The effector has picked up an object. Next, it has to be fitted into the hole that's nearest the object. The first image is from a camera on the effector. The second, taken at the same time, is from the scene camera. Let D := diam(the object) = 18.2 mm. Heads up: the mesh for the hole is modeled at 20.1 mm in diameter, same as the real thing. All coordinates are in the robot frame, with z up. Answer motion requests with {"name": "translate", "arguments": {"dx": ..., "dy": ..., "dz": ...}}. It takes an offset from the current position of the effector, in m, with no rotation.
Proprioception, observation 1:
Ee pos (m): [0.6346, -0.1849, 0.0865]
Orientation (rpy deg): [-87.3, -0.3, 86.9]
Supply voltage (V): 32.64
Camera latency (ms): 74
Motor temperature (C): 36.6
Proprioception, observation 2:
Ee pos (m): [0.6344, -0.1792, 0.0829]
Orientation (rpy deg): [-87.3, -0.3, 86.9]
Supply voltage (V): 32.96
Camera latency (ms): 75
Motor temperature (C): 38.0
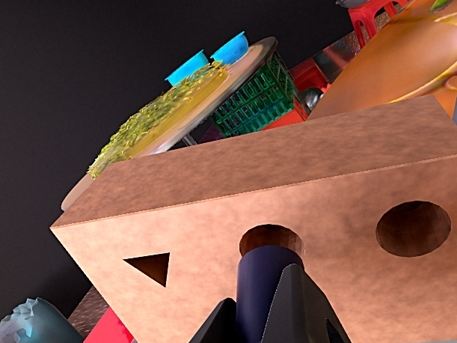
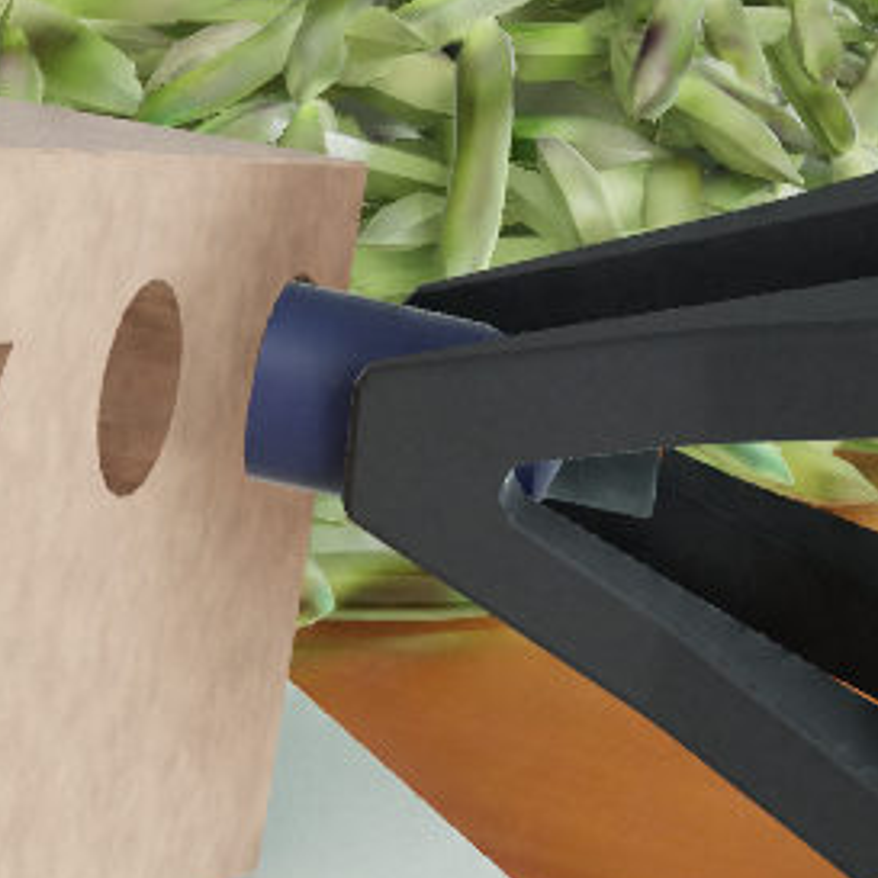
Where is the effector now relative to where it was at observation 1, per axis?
[-0.0002, 0.0057, -0.0036]
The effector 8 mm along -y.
{"name": "translate", "arguments": {"dx": 0.0000, "dy": -0.0080, "dz": 0.0000}}
